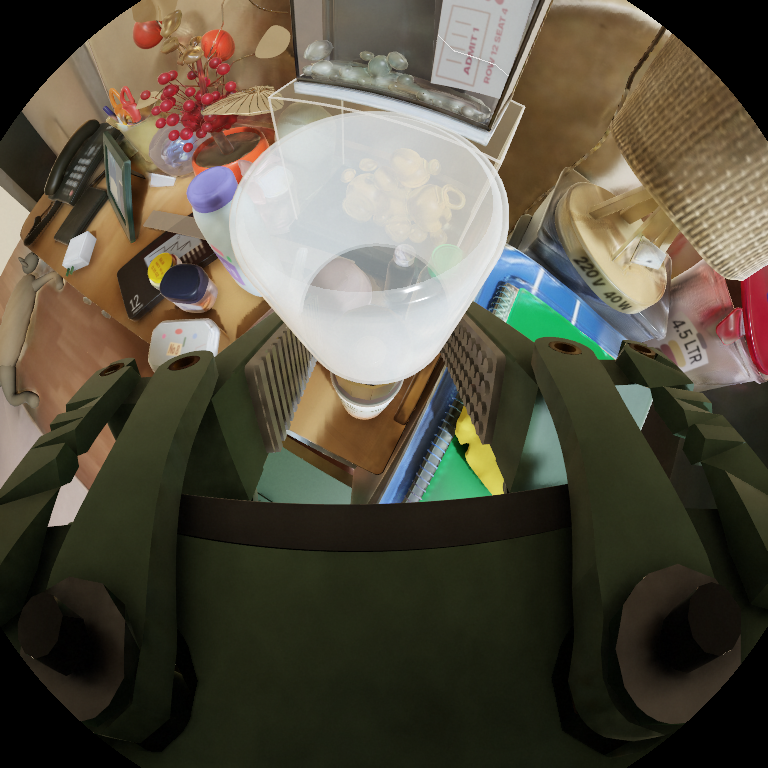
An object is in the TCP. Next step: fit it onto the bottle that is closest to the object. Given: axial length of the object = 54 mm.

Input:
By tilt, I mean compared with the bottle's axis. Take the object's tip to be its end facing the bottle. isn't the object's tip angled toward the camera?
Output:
no

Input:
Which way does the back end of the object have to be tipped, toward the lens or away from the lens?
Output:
Away from the lens

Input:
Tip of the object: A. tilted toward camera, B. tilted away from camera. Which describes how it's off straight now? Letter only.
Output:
B

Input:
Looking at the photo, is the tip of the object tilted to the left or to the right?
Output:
To the right.

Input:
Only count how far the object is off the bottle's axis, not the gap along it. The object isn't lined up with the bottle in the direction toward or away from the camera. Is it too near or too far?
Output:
Too near
